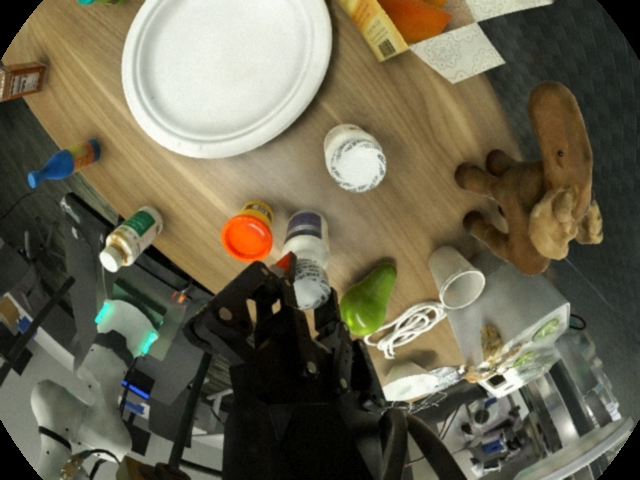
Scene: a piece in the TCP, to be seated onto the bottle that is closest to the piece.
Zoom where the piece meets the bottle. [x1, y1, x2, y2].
[250, 220, 350, 320]
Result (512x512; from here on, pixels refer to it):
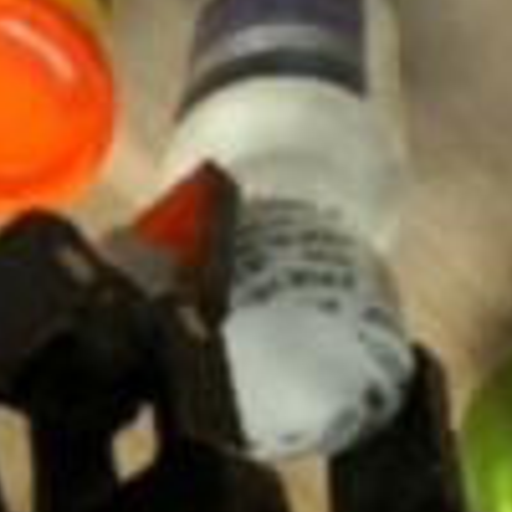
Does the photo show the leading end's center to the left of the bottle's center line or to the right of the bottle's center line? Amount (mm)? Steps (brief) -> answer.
Leading end at [280, 300], bottle at [280, 266]
Gap along the axis ≈ 14.9 mm
Pushed straight on, it lands at [283, 243]
Its miss has a component of 1.2 px to the right
Scale that way ≈ 5.86 px/mm
Offset = 1.2 / 5.86 = 0.2 mm
Final answer: right, 0.2 mm
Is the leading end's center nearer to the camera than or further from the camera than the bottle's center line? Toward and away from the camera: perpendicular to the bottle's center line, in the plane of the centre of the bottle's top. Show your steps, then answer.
Leading end at [280, 300], bottle at [280, 266]
Gap along the axis ≈ 14.9 mm
Pushed straight on, it lands at [283, 243]
Its miss has a component of 23.0 px nearer to the camera
Scale that way ≈ 4.58 px/mm
Offset = 23.0 / 4.58 = 5.0 mm
Final answer: nearer
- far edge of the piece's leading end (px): [275, 386]
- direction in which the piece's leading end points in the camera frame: [-0.02, -0.51, 0.86]
